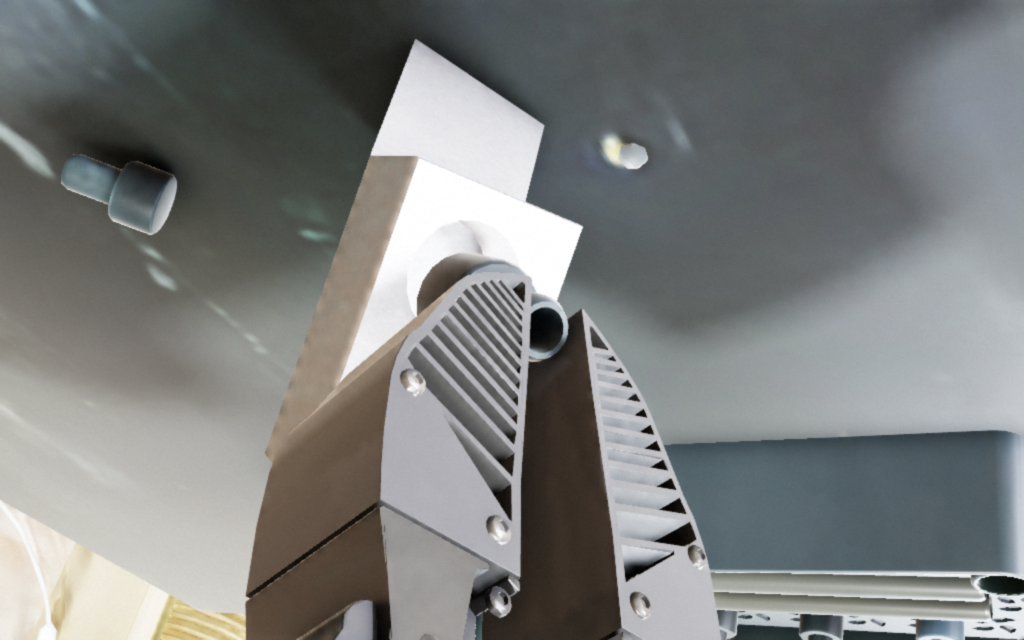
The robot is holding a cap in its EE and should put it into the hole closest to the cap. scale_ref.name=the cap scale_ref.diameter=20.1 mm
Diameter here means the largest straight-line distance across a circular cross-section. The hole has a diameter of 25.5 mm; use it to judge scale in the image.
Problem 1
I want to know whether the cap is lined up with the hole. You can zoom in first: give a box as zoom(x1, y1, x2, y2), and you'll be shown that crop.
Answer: zoom(330, 110, 600, 380)
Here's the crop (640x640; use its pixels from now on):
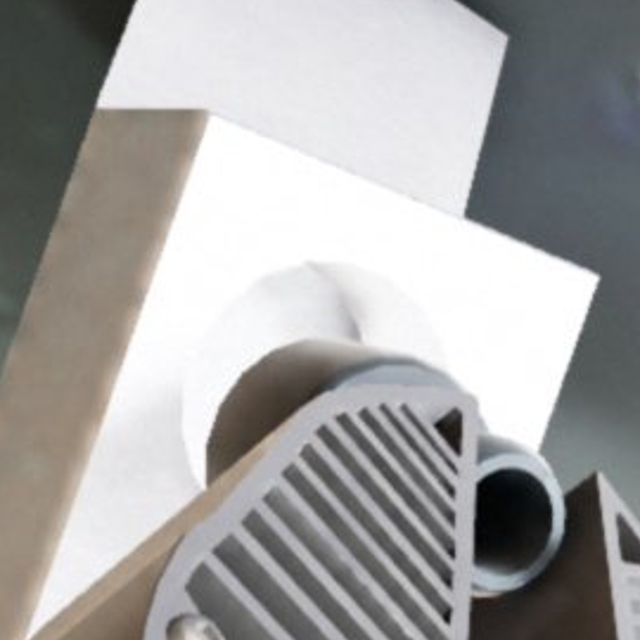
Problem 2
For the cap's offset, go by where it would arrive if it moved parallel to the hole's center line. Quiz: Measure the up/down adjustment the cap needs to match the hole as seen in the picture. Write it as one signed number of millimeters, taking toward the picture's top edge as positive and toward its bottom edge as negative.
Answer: +4.3 mm
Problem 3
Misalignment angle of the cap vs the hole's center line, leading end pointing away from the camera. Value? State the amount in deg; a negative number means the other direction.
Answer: -4
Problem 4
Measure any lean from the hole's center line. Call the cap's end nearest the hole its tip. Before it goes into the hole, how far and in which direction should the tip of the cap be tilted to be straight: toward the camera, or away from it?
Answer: 4° away from the camera
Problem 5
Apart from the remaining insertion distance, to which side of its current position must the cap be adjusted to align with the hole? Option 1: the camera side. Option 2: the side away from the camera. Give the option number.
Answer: 2
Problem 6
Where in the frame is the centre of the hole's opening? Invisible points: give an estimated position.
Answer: (321, 408)
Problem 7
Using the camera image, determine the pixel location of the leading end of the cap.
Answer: (311, 457)
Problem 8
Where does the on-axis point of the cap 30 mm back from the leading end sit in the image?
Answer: (499, 519)
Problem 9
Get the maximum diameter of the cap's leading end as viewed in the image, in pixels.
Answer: 245 px
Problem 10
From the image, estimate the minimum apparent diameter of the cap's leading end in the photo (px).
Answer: 214 px
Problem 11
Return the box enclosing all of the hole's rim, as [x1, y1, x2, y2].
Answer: [182, 261, 452, 552]
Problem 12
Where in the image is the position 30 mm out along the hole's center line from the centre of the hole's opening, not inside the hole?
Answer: (476, 454)
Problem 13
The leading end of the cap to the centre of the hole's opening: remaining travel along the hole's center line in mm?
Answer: 8.8 mm
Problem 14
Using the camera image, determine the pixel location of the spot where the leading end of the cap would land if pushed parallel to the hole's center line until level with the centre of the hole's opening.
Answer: (272, 443)
